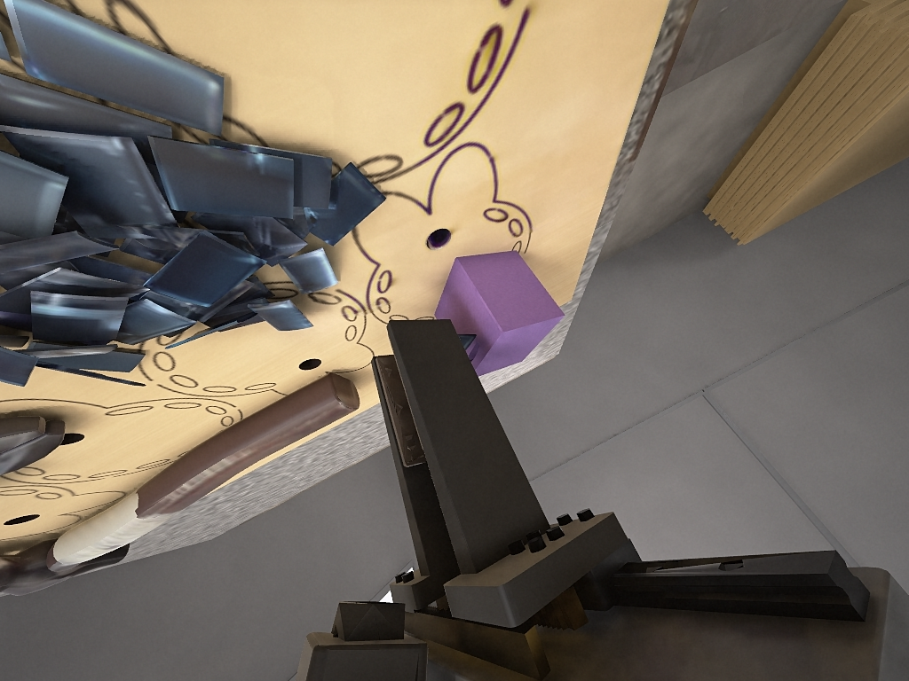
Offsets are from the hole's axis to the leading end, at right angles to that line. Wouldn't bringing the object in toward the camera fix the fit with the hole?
No
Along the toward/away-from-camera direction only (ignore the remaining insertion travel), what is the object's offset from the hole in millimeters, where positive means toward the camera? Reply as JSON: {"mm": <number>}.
{"mm": 1.6}
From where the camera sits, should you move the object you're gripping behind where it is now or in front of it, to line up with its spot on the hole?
Behind
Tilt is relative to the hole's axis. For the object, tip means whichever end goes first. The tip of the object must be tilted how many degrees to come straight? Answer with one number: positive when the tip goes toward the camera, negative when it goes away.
+3°
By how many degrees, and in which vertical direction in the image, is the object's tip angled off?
13° down
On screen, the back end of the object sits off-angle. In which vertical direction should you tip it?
Down
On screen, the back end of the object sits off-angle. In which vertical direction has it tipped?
Up
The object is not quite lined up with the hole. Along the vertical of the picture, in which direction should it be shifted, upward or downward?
Downward
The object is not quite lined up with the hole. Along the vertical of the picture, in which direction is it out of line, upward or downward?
Upward
